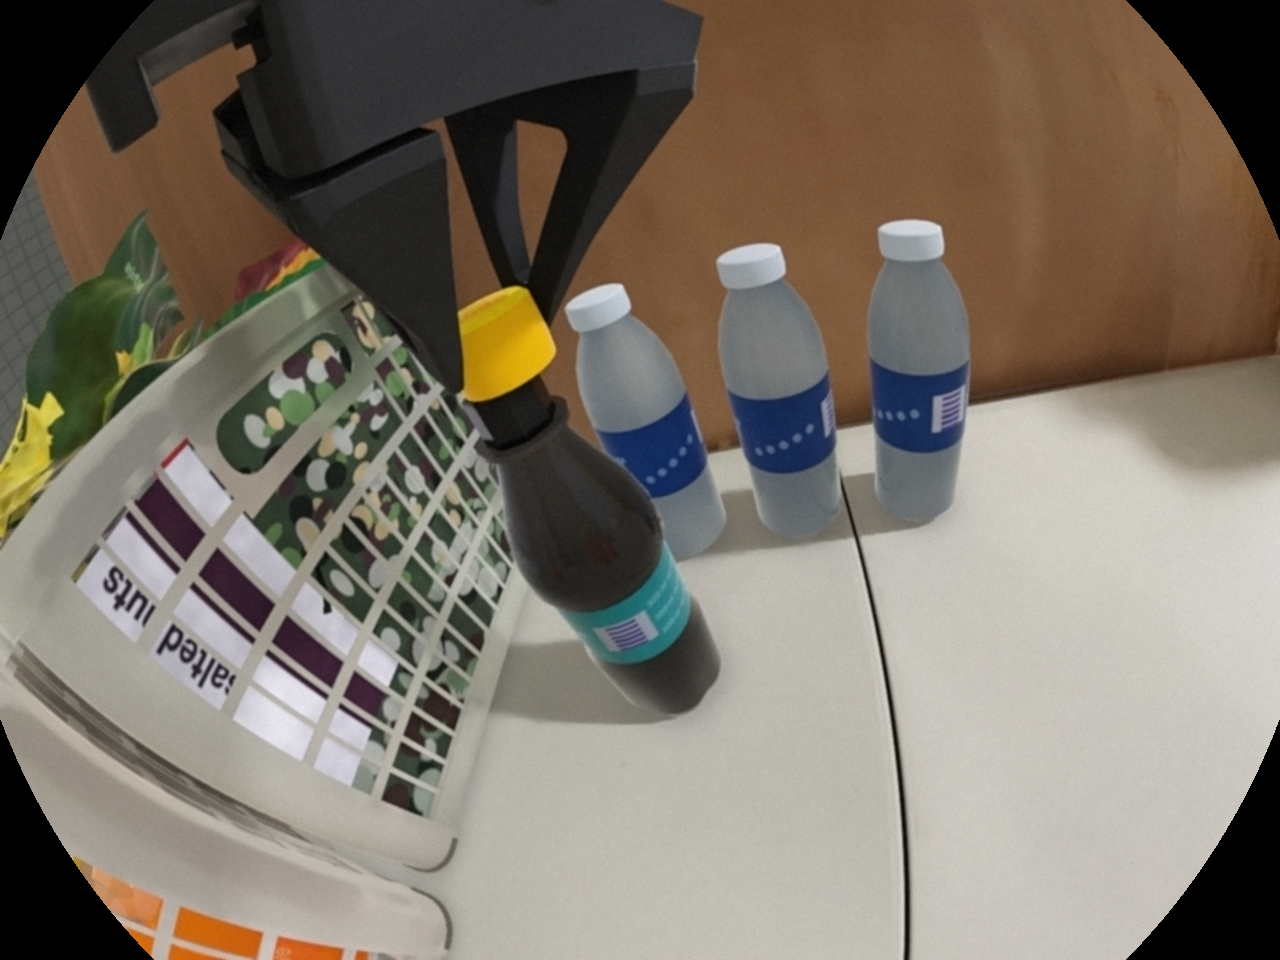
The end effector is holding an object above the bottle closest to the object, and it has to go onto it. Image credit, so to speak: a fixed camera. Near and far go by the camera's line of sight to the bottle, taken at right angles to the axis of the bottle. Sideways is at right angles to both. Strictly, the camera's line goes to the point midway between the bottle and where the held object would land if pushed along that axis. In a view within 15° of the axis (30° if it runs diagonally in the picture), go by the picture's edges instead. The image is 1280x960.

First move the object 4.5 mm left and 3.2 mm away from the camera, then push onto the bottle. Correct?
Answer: Yes. It's already straight, so go ahead.
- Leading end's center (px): (509, 370)
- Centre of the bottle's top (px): (497, 383)
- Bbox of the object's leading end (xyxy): [465, 343, 555, 401]
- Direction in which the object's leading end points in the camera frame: [0.33, 0.72, 0.61]
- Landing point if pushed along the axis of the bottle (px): (513, 378)
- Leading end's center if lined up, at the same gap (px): (493, 375)
